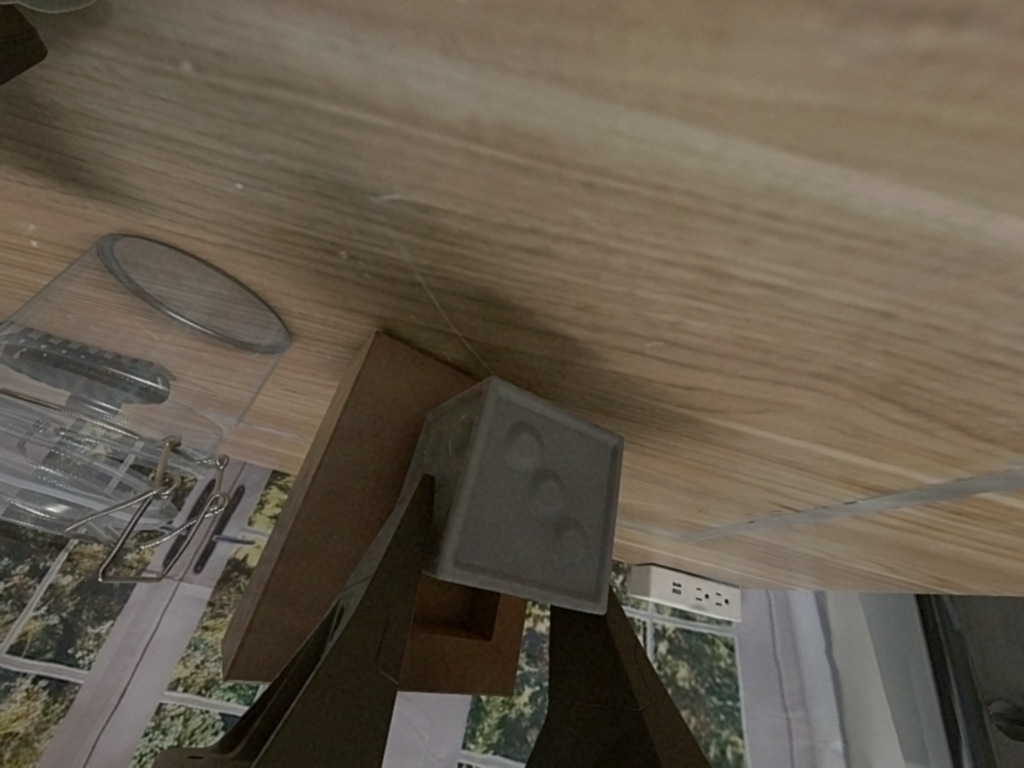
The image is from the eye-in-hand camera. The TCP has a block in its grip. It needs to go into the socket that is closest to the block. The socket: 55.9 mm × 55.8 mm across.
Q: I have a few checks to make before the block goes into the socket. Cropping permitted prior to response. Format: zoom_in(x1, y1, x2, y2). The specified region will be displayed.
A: zoom_in(210, 240, 680, 710)
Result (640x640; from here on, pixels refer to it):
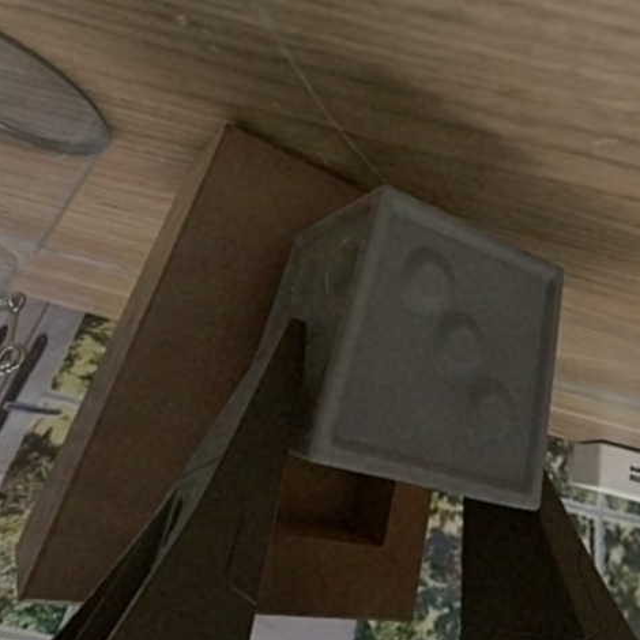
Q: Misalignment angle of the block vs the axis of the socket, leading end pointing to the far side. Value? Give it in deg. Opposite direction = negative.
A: 4.8
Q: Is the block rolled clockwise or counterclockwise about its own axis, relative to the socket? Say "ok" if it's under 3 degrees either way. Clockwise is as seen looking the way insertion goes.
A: ok
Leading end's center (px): x=352, y=349
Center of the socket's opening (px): x=329, y=429
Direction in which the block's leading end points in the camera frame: [-0.52, 0.25, 0.82]
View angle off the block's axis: 25.0 degrees
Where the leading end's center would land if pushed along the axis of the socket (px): x=330, y=351
